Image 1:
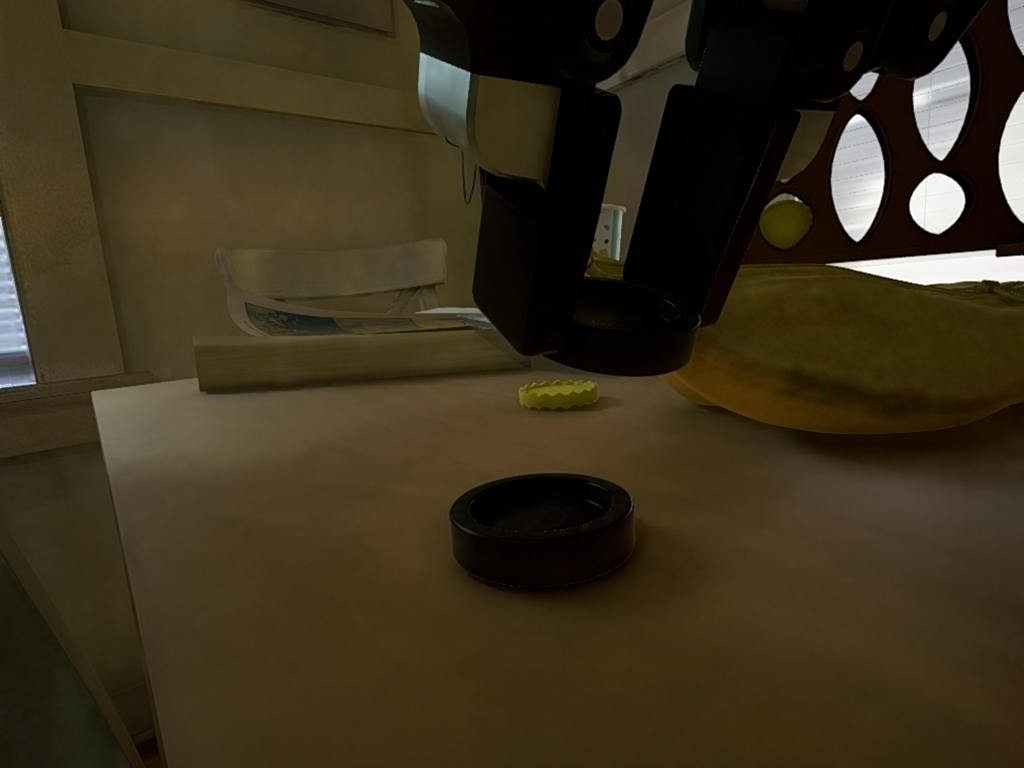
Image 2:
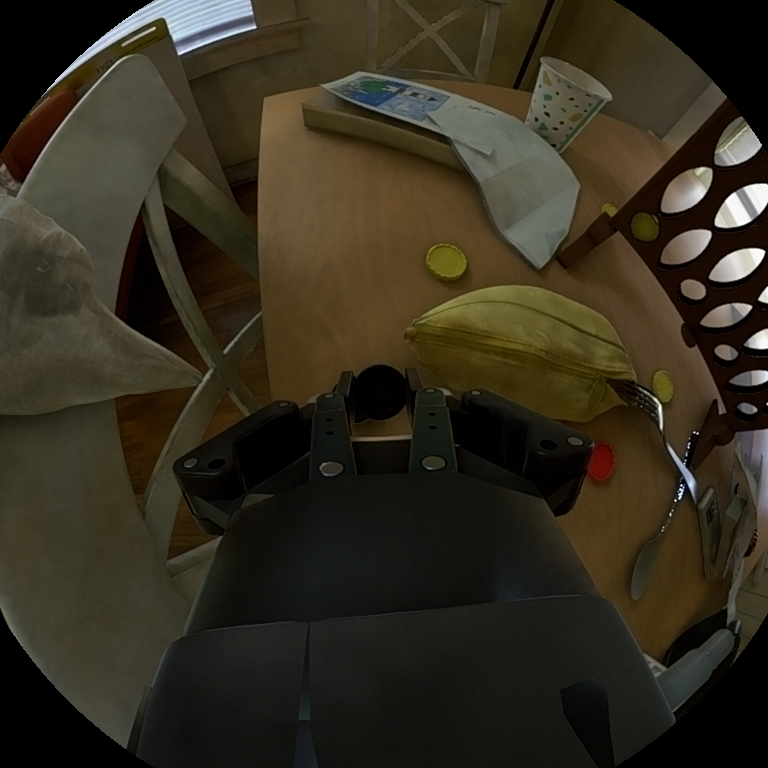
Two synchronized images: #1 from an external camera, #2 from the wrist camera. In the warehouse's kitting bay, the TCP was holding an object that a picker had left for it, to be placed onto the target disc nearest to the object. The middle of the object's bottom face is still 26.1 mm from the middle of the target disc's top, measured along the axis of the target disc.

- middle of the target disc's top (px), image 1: (540, 500)
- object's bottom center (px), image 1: (602, 339)
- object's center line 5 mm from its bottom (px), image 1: (607, 313)
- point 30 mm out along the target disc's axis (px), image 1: (527, 326)
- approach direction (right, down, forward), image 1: [0.08, 0.99, 0.15]
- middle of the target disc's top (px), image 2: (353, 399)
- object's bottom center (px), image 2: (379, 390)
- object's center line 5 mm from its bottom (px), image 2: (380, 392)
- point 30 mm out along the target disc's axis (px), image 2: (350, 393)
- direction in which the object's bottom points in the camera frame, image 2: [-0.06, -0.19, 0.98]
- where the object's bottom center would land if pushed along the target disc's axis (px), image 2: (378, 395)
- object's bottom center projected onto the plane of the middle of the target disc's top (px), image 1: (609, 477)

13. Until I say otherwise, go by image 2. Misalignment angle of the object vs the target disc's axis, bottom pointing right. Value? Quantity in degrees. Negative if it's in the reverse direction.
-1

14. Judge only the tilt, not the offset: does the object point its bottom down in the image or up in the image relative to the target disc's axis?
up

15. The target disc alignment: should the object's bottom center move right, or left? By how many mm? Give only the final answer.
16.4 mm left

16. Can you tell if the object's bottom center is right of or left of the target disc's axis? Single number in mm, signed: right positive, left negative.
16.4

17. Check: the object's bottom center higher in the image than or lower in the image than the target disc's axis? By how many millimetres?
2.6 mm higher

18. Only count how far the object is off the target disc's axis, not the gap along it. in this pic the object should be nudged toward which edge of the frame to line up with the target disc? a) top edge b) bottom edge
b

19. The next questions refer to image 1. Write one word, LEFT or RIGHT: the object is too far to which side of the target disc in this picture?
RIGHT
